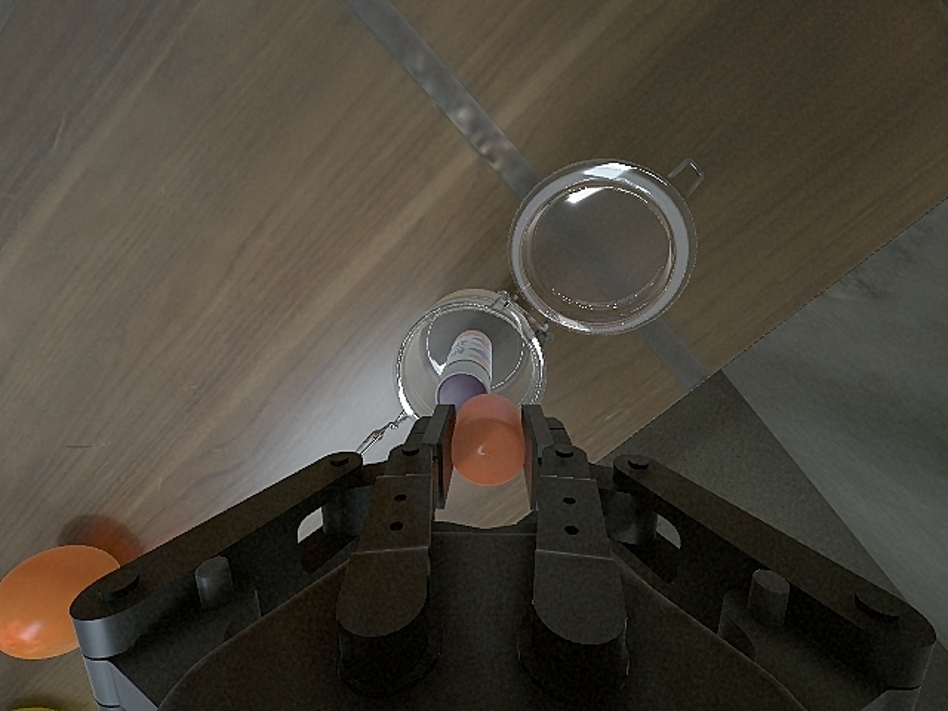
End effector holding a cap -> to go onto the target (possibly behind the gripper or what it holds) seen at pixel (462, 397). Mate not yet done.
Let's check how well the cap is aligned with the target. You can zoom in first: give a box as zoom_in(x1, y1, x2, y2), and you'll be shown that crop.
zoom_in(410, 300, 610, 500)
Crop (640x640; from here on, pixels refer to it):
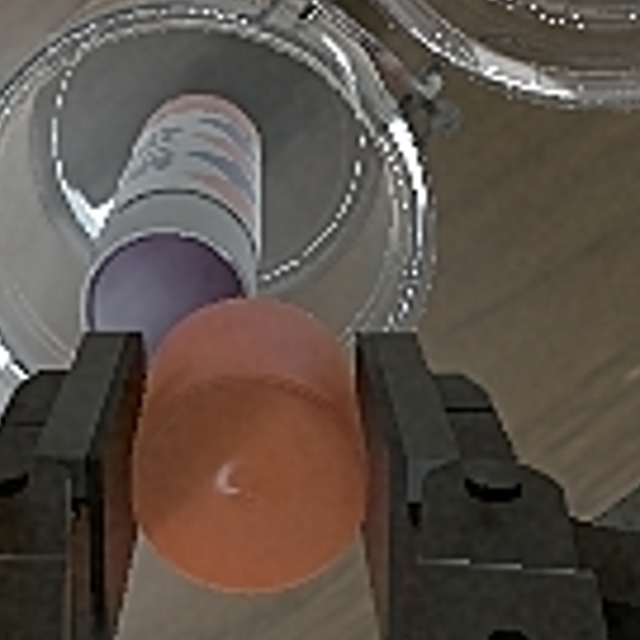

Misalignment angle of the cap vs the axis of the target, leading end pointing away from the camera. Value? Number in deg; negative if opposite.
0

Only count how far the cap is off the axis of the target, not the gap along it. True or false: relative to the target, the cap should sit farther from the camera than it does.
False

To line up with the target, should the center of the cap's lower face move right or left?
left

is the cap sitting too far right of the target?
yes

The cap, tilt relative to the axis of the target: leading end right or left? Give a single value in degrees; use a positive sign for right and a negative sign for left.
0
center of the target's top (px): [166, 310]
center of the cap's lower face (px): [251, 396]
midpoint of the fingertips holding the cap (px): [250, 429]
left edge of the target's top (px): [78, 300]
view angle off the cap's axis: 24°
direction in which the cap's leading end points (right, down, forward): [0.05, -0.25, 0.97]
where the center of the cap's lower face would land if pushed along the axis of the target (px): [252, 342]
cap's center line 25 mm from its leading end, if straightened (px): [248, 490]
